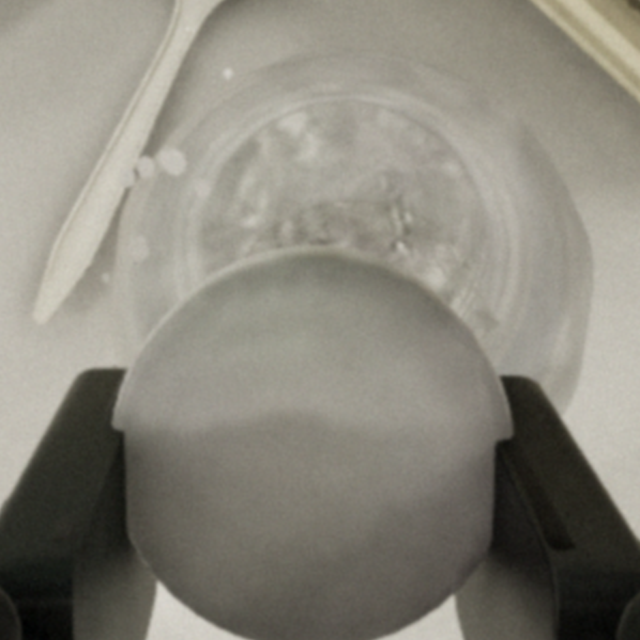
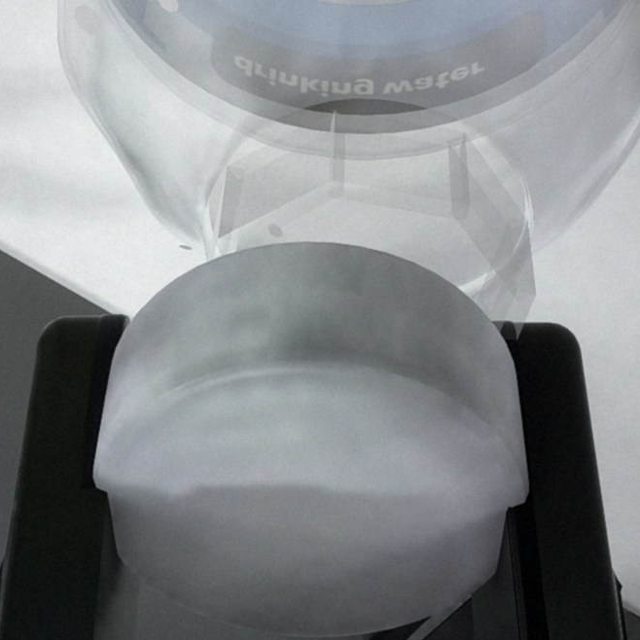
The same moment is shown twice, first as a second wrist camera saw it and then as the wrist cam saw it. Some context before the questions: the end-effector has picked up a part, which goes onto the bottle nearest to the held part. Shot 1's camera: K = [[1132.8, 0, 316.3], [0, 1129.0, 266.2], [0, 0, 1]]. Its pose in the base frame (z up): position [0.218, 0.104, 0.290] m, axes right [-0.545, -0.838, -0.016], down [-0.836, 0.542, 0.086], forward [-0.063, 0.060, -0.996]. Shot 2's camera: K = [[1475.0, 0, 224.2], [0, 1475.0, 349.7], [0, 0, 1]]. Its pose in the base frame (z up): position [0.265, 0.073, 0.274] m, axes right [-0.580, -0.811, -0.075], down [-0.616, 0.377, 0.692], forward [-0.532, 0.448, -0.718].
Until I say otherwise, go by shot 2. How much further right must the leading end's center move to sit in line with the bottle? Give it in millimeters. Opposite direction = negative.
4

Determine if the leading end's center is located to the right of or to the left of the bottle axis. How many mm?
4 mm left

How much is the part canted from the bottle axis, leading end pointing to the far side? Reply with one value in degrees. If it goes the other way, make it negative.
-0.2

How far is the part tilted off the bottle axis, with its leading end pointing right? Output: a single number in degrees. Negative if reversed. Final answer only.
-0.7

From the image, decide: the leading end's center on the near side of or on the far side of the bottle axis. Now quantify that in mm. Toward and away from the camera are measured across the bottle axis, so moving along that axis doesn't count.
6 mm to the far side

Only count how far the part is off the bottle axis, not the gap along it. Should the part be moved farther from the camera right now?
No
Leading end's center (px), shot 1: [313, 422]
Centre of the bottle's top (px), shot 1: [358, 351]
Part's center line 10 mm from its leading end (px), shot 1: [312, 452]
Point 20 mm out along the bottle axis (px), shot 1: [365, 399]
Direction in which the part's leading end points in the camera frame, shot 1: [0.00, -0.09, 1.00]
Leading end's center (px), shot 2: [311, 389]
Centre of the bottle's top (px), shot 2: [365, 315]
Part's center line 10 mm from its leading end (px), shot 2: [308, 493]
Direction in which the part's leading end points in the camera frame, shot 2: [0.06, -0.69, 0.72]
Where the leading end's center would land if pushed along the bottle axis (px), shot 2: [312, 370]
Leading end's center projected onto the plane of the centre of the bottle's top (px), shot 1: [313, 416]
